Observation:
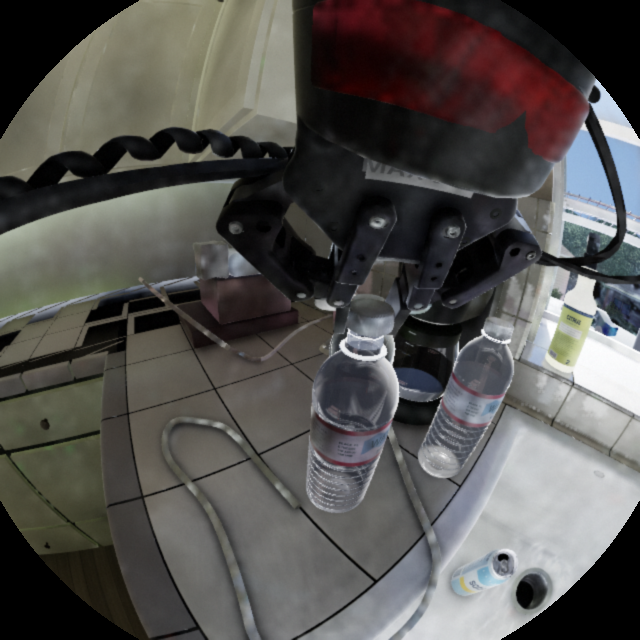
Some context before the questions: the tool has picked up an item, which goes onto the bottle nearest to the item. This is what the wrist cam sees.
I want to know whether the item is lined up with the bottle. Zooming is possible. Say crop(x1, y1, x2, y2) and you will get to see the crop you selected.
crop(310, 280, 410, 380)
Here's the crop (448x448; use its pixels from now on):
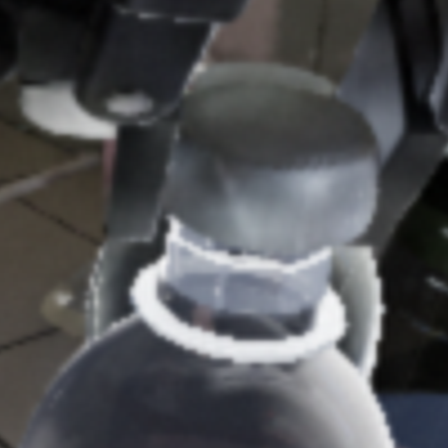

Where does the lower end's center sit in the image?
[263, 197]

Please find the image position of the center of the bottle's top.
[250, 233]

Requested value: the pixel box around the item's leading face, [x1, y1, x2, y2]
[154, 148, 372, 255]

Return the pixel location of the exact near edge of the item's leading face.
[255, 253]

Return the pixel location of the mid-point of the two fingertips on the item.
[241, 182]

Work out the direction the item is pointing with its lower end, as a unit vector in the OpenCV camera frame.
[-0.04, 0.88, 0.46]

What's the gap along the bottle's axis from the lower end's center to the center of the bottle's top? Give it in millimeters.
8 mm

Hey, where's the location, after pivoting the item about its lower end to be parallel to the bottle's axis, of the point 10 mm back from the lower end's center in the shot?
[274, 128]

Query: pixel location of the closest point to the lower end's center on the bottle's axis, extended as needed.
[258, 181]

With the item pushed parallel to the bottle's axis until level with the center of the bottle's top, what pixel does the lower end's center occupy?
[255, 251]

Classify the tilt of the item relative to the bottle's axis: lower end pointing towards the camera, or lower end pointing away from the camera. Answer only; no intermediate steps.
Away

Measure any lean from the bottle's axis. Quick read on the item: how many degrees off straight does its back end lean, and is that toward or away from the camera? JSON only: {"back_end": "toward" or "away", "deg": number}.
{"back_end": "toward", "deg": 6}

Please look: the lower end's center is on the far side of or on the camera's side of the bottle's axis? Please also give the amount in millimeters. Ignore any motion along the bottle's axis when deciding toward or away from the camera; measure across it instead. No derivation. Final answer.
6 mm to the camera's side

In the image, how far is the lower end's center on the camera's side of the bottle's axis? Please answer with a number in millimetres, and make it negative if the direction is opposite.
6

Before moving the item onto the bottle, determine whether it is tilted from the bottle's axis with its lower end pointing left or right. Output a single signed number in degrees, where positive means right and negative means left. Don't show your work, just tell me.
0
